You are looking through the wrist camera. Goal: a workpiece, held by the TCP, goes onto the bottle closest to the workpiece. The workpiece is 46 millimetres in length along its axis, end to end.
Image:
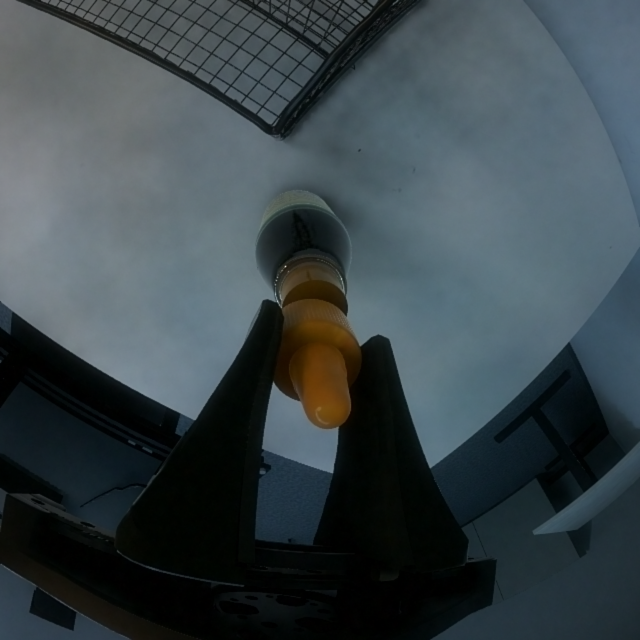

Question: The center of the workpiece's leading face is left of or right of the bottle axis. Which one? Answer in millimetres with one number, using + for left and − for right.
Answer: 3.9

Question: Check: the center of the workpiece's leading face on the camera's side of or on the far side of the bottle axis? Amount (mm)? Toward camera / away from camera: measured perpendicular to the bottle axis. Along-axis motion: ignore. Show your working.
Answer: Leading end at [309, 339], bottle at [315, 310]
Gap along the axis ≈ 8.0 mm
Pushed straight on, it lands at [307, 327]
Its miss has a component of 15.4 px away from the camera
Scale that way ≈ 2.26 px/mm
Offset = 15.4 / 2.26 = 6.8 mm
Final answer: Far side, 6.8 mm

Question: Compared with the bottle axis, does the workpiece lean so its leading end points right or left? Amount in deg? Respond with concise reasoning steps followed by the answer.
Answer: Leading end at [309, 339]
30 mm back along its center line: [321, 383]
If it were straight, that would be at [317, 396]
The difference has a component of 5.8 px right
At about 3.51 px/mm, that's 5.8 / 3.51 = 1.7 mm
Its back end leans asin(1.7 / 30) = 3° that way, so its leading end points left
Final answer: Left, 3°

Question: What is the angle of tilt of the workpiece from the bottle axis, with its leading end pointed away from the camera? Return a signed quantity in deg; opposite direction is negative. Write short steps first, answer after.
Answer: If it were straight, the workpiece would be seen about 34° from end-on
It's seen about 26° from end-on
Its back end leans 34 - 26 = 8° towards the camera, so its leading end points away from the camera
Final answer: 8

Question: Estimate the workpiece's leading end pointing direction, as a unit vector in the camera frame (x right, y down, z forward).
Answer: [-0.14, -0.36, 0.92]

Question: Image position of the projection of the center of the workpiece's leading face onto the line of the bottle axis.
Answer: [317, 321]

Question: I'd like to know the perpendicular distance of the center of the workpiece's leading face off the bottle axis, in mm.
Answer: 7.9 mm
